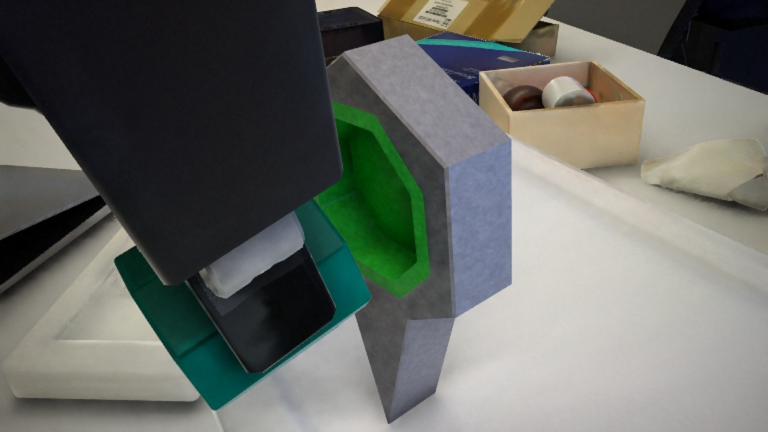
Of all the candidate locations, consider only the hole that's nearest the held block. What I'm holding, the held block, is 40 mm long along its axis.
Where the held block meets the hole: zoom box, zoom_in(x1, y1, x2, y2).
zoom_in(110, 0, 500, 390)
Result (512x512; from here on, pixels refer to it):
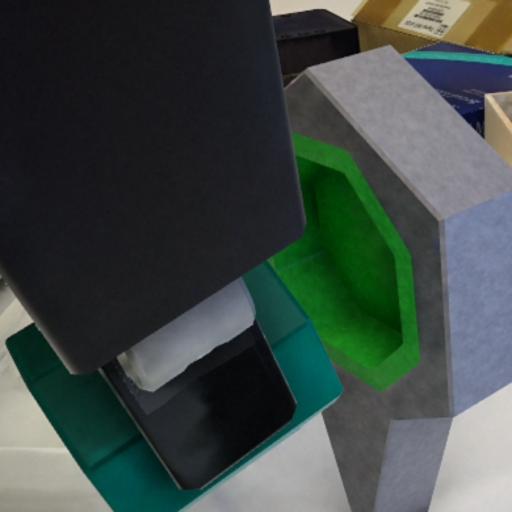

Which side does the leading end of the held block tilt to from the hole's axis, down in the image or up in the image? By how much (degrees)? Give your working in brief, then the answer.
Leading end at (275, 311)
30 mm back along its center line: (128, 409)
If it were straight, that would be at (118, 381)
The difference has a component of 30.8 px down in the image
At about 6.14 px/mm, that's 30.8 / 6.14 = 5.0 mm
Its rear end leans asin(5.0 / 30) = 10° that way, so its leading end points up in the image
Answer: 10° up

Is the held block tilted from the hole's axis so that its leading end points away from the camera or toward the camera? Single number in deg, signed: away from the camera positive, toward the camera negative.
-12

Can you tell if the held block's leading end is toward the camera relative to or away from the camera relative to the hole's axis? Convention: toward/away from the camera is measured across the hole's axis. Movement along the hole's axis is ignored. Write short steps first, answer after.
Leading end at (275, 311), hole at (328, 265)
Gap along the axis ≈ 11.8 mm
Pushed straight in, it lands at (328, 287)
Its miss has a component of 9.1 px away from the camera
Scale that way ≈ 2.67 px/mm
Offset = 9.1 / 2.67 = 3.4 mm
Answer: Away
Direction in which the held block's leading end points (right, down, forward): [0.78, -0.54, 0.32]
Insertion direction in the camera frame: [0.78, -0.36, 0.51]
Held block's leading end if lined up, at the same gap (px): (274, 288)
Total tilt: 15°
